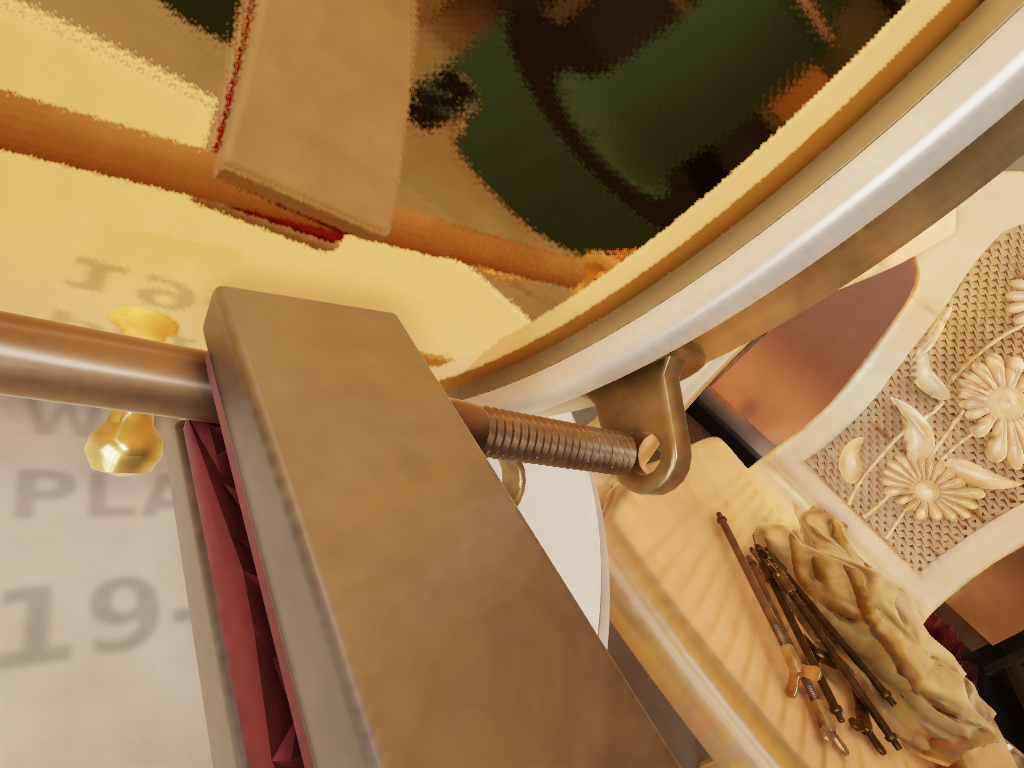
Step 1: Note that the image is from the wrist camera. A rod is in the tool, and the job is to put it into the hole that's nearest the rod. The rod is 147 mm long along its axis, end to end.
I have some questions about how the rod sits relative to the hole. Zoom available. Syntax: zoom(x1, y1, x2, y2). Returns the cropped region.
zoom(400, 290, 710, 600)
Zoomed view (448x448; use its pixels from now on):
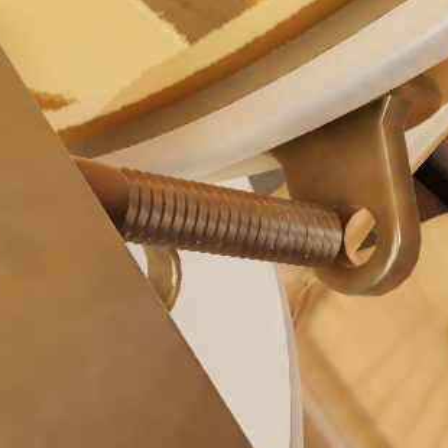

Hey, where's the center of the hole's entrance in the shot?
(347, 235)

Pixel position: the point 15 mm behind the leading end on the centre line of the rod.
(208, 218)

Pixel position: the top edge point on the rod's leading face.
(328, 206)

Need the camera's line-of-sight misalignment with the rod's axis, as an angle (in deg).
44

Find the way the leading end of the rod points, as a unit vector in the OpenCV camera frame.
[0.81, 0.18, 0.55]

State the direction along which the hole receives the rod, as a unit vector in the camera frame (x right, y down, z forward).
[0.74, 0.17, 0.65]

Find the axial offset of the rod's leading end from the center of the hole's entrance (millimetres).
3.4

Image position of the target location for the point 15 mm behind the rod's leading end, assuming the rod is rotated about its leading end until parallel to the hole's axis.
(220, 222)

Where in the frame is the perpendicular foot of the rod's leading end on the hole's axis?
(327, 232)

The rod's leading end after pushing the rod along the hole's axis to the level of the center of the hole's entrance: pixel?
(344, 240)

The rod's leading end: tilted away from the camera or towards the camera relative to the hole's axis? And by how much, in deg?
7 degrees towards

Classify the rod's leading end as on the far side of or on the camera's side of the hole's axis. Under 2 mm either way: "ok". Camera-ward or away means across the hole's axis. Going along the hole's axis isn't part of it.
ok
